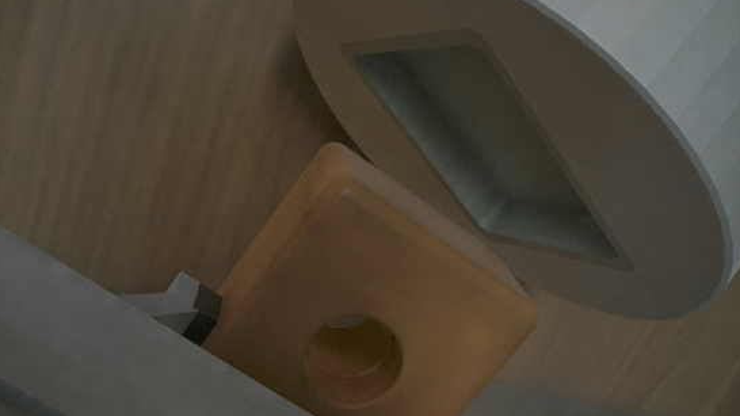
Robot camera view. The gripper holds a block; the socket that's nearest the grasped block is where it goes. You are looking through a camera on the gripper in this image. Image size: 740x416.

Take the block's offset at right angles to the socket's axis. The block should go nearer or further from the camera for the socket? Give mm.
Nearer, 9.6 mm.

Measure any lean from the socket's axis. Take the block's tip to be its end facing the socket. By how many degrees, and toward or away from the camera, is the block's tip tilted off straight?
27 degrees, toward the camera.

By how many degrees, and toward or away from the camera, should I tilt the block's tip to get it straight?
27 degrees, away from the camera.

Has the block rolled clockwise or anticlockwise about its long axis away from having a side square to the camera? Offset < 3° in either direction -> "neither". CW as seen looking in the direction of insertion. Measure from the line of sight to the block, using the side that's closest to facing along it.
Clockwise

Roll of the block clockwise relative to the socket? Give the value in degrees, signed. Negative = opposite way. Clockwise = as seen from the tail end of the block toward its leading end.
-14
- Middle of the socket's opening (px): x=480, y=154
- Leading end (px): x=432, y=218
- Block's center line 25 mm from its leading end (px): x=365, y=303
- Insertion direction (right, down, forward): [0.65, -0.73, 0.23]
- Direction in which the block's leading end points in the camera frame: [0.58, -0.78, -0.23]
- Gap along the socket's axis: 15.0 mm
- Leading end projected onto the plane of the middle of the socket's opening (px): x=472, y=171
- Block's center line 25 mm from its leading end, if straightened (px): x=361, y=302
